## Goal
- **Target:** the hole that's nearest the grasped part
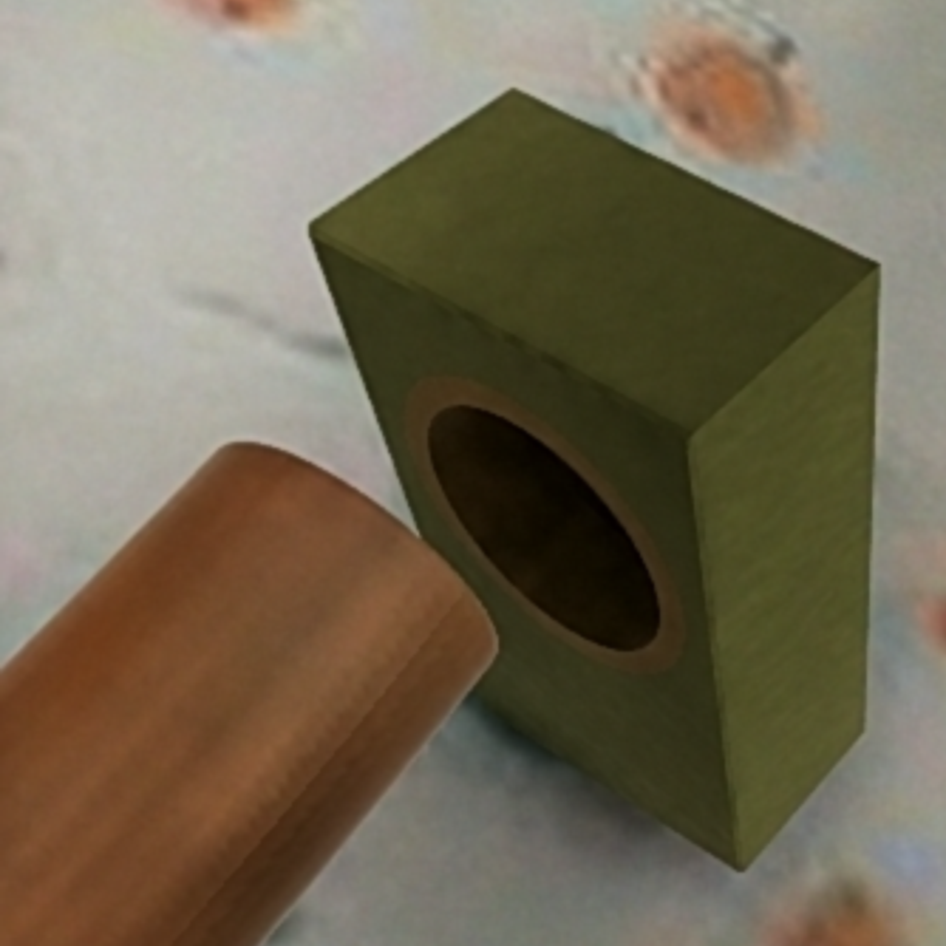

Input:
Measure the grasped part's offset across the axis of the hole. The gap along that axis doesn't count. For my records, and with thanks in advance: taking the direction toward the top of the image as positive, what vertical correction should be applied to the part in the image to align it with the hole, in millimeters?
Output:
-8.5 mm

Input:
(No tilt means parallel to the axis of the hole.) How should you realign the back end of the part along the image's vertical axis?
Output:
Tilt it up

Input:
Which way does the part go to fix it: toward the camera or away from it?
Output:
Away from the camera, 14.1 mm.

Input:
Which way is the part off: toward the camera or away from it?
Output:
Toward the camera, 14.1 mm.

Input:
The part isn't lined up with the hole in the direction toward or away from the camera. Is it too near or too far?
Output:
Too near
